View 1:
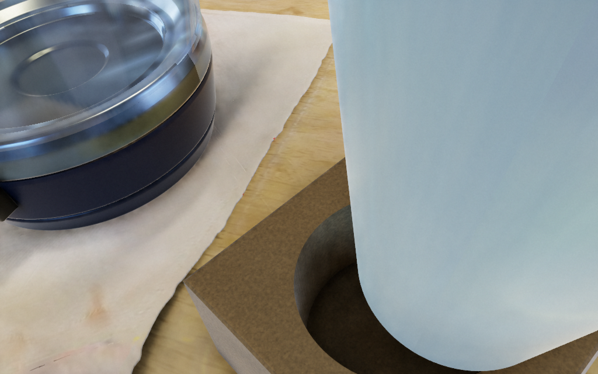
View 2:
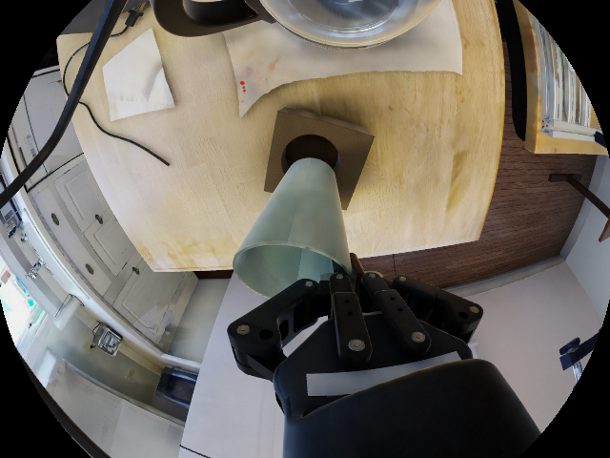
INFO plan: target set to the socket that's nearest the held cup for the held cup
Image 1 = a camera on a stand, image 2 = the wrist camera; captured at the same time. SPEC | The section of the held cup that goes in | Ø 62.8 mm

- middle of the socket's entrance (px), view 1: (405, 275)
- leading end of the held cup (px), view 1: (458, 269)
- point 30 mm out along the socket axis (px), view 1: (408, 209)
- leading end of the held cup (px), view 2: (311, 178)
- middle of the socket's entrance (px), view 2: (310, 163)
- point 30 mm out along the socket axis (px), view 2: (309, 173)
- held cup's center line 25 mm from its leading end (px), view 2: (308, 192)
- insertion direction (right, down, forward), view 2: [0.06, -0.61, 0.79]
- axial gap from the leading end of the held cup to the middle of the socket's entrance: 11.8 mm
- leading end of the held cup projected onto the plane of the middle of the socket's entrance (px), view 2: (311, 174)
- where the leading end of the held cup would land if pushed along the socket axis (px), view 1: (453, 293)
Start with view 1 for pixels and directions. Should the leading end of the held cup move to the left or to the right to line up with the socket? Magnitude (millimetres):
14.1 mm left
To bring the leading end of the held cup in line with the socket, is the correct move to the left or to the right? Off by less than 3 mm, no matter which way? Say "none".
left
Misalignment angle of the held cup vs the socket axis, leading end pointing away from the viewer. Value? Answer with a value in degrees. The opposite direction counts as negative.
+7
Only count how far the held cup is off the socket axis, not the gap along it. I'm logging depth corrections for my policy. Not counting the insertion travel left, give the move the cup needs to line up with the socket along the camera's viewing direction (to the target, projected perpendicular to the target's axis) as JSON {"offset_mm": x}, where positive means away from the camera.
{"offset_mm": 3.3}
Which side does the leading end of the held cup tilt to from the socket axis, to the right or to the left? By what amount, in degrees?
8° left
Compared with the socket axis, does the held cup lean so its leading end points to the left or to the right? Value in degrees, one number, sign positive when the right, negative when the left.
-8
